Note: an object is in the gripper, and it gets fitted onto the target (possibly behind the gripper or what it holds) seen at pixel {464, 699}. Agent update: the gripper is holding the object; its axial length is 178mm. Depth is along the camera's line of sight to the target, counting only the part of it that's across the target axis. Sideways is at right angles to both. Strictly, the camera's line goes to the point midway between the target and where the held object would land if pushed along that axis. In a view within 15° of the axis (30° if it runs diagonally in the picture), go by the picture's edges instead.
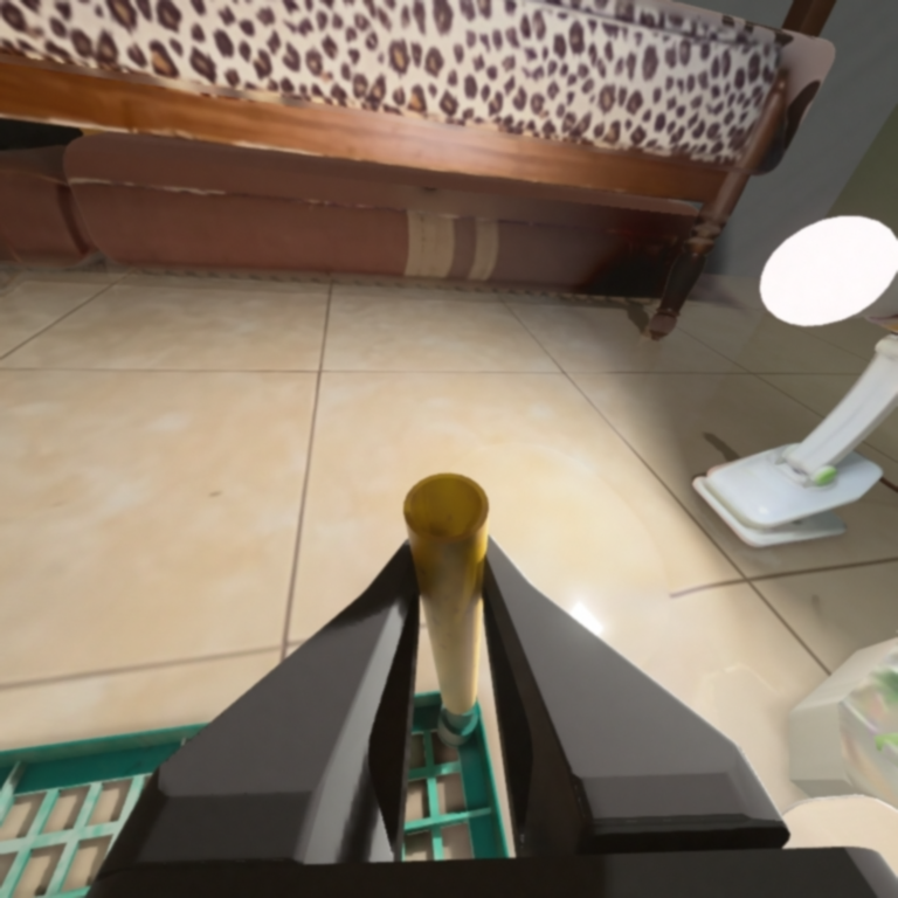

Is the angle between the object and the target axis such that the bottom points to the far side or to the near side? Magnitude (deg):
9° to the far side
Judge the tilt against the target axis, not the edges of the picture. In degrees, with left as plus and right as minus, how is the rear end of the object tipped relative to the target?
+5°
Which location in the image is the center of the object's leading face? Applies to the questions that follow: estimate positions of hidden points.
(458, 693)
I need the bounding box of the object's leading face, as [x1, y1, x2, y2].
[441, 674, 476, 714]
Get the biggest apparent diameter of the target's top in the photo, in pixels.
31
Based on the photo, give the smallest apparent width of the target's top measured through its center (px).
26
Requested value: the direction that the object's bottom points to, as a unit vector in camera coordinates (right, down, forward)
[0.03, 0.70, 0.71]
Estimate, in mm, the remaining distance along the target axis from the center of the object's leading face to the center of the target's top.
9 mm
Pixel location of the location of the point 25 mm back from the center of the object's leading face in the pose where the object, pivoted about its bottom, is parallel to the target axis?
(464, 676)
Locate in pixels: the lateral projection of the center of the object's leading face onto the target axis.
(466, 693)
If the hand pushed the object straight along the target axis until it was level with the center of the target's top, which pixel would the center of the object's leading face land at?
(456, 699)
